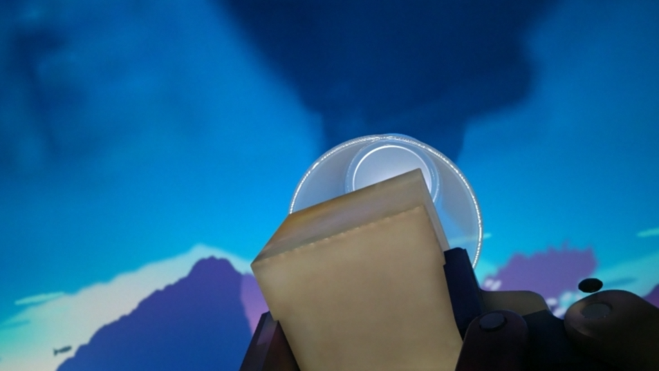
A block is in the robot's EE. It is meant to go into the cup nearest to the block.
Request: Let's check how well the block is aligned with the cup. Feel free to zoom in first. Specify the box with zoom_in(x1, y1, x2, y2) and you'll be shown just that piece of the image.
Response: zoom_in(150, 0, 520, 370)
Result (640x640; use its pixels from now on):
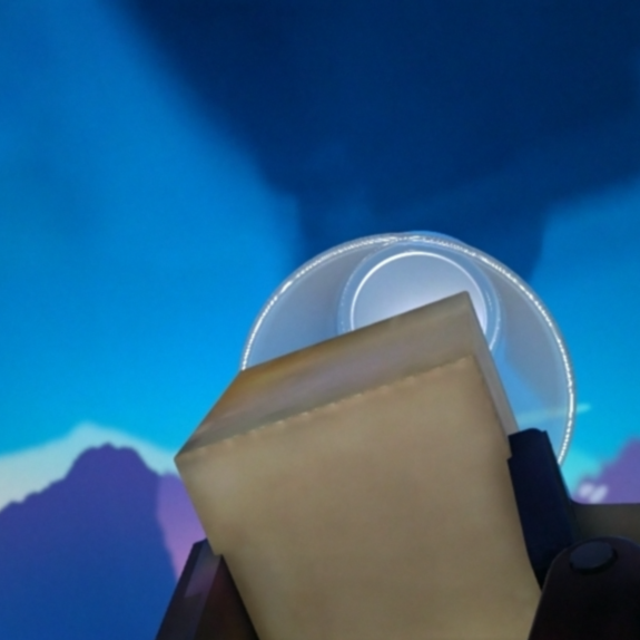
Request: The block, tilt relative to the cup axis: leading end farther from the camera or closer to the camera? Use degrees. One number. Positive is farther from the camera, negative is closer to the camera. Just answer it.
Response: -1.8
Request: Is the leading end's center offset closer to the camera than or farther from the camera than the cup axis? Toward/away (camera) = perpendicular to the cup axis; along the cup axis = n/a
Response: Closer
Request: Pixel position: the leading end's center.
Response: [393, 442]
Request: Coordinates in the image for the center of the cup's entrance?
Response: [401, 403]
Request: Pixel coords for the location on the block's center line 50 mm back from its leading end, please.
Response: [374, 552]
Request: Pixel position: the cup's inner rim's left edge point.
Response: [245, 371]
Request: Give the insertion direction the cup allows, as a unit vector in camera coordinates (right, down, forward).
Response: [0.15, -0.19, 0.97]
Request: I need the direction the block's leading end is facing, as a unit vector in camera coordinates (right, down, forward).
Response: [0.14, -0.22, 0.96]
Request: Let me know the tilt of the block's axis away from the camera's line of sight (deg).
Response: 20.3°
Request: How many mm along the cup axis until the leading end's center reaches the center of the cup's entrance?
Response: 56 mm
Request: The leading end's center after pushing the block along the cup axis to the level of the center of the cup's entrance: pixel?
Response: [407, 376]
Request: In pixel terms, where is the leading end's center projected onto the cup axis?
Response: [387, 477]
